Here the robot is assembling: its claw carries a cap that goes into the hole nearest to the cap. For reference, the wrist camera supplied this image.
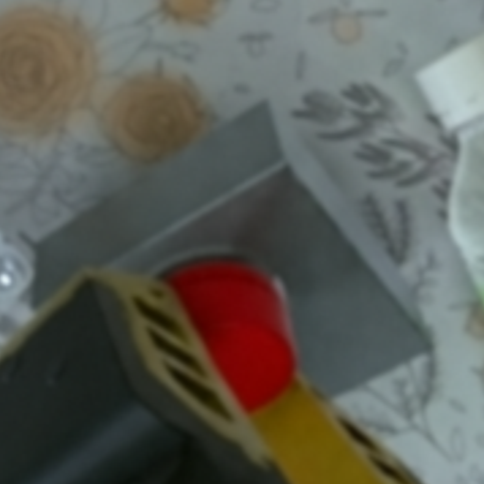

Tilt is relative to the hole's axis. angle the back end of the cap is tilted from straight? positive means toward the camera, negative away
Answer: +4°
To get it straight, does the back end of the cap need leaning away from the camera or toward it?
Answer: Away from the camera
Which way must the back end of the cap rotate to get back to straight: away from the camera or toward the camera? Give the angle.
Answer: Away from the camera, 4°
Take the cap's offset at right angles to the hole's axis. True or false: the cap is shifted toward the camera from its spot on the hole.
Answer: True
